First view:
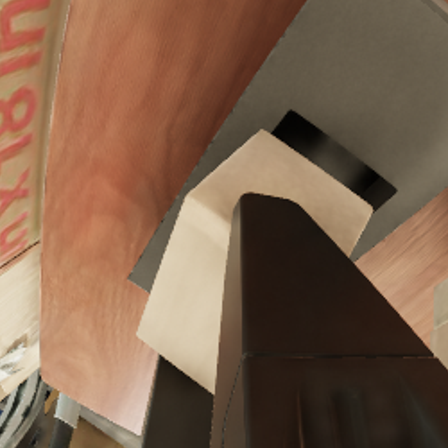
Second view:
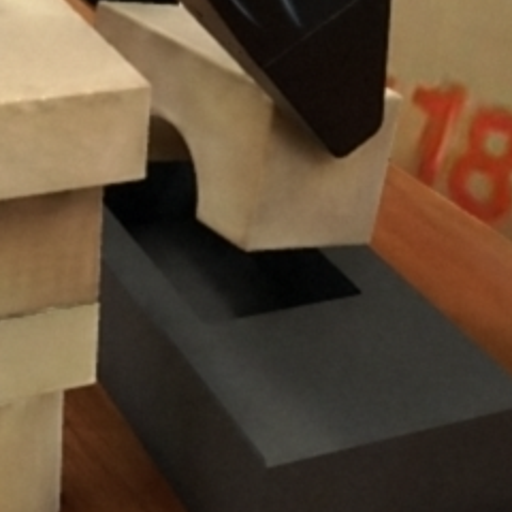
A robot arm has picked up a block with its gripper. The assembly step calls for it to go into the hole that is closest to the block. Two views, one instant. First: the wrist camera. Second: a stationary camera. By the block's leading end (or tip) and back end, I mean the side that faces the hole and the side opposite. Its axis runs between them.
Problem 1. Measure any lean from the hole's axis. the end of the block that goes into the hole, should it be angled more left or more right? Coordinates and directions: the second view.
right
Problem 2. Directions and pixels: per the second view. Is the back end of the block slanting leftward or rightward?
It slants rightward.
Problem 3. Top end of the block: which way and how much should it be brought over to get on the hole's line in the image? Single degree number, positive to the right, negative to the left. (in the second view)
-7°
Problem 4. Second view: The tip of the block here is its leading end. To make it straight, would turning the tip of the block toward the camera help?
No
